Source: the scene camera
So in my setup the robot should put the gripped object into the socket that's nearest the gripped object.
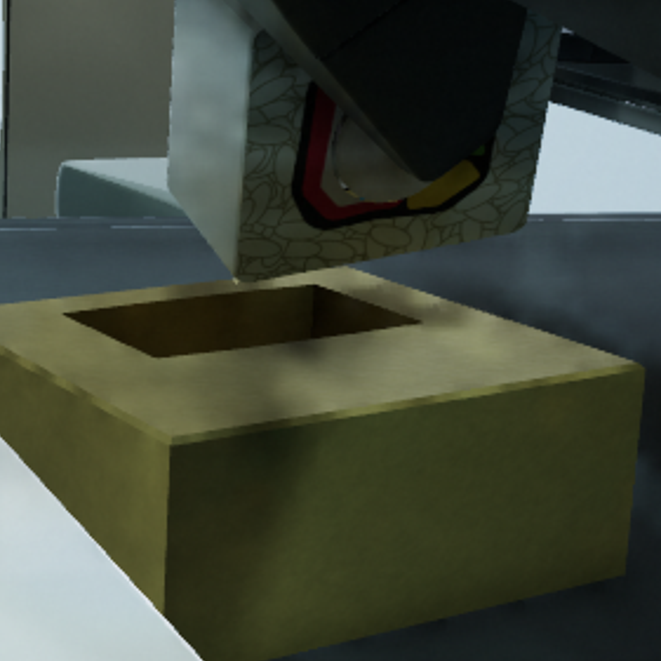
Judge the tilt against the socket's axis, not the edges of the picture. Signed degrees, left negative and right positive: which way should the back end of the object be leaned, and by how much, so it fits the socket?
-2°
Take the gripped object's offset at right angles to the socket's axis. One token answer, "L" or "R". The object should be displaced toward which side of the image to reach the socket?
L
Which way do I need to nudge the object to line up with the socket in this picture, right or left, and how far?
Left, 10.8 mm
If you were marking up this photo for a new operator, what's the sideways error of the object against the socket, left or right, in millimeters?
Right, 10.8 mm
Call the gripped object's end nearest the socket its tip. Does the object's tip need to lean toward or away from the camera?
It needs to lean toward the camera.
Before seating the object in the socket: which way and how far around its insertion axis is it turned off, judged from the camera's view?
clockwise 10°
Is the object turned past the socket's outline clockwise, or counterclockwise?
clockwise
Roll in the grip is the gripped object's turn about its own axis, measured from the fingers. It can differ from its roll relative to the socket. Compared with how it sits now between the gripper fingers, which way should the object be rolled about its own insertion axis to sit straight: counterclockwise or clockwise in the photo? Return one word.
counterclockwise
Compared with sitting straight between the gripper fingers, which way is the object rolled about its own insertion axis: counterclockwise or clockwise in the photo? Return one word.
clockwise
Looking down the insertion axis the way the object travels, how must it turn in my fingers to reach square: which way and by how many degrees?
Counterclockwise, 11 degrees
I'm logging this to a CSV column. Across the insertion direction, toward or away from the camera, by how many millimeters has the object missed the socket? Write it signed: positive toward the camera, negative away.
-2.8
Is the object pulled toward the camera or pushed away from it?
pushed
